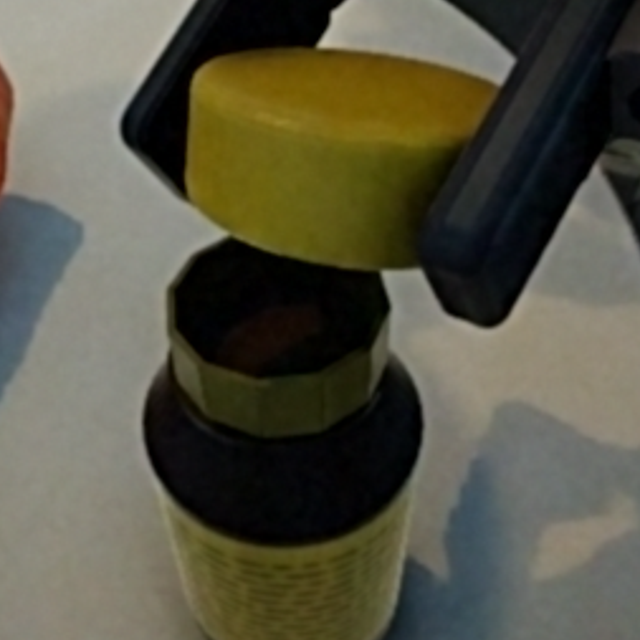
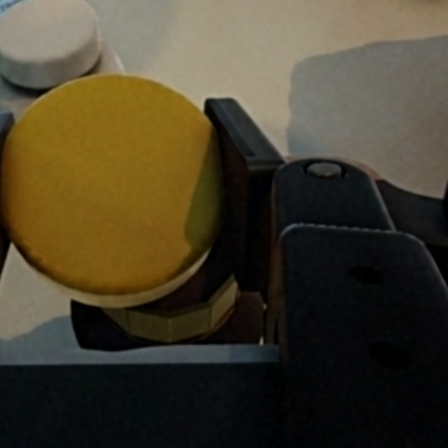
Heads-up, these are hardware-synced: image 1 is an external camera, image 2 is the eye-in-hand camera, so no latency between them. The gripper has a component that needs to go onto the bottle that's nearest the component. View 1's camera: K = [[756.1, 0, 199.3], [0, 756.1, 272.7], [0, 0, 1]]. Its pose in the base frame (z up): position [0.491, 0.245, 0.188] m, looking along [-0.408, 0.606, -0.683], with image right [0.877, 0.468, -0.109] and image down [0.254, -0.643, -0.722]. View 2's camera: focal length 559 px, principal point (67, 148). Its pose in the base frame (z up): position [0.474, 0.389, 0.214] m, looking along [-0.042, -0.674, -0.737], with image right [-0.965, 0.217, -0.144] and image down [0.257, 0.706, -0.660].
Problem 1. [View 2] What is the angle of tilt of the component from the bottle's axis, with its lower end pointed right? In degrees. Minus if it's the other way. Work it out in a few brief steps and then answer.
Lower end at (112, 202)
10 mm back along its center line: (111, 184)
If it were straight, that would be at (108, 170)
The difference has a component of 2.6 px right
At about 5.33 px/mm, that's 2.6 / 5.33 = 0.5 mm
Its back end leans asin(0.5 / 10) = 3° that way, so its lower end points left
Final answer: -3
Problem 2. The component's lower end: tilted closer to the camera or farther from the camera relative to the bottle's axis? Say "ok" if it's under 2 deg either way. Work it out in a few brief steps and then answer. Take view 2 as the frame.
If it were straight, the component would be seen about 36° from end-on
It's seen about 19° from end-on
Its back end leans 36 - 19 = 17° closer to the camera, so its lower end points farther from the camera
Final answer: farther
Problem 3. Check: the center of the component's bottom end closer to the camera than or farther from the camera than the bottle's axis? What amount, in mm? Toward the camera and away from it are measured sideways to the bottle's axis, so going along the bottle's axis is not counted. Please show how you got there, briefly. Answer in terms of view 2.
View 2: lower end at (112, 202), bottle at (162, 243)
View 1: lower end at (339, 202), bottle at (274, 296)
Let g be the gap along the axis, d the offset away from view 2's camera, and s the offset to the right in view 2
s ≈ -9.9 mm
In view 2 it looks 8.3 mm out along the axis: 0.53 g + 0.85 d + 0.06 s = 8.3
In view 1 it looks 12.3 mm out along the axis: 0.7 g - 0.55 d + 0.46 s = 12.3
Solving: g = 21.7 mm, d = -3.1 mm
Final answer: closer, 3.1 mm
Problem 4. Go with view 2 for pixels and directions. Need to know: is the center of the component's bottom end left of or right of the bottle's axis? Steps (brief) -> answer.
Lower end at (112, 202), bottle at (162, 243)
Gap along the axis ≈ 21.6 mm
Pushed straight on, it lands at (120, 257)
Its miss has a component of 43.1 px left
Scale that way ≈ 4.34 px/mm
Offset = 43.1 / 4.34 = 9.9 mm
Final answer: left
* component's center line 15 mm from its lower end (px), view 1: (356, 92)
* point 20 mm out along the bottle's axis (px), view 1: (268, 198)
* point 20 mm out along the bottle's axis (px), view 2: (160, 191)
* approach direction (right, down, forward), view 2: [0.14, 0.66, 0.74]
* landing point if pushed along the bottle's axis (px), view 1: (337, 312)
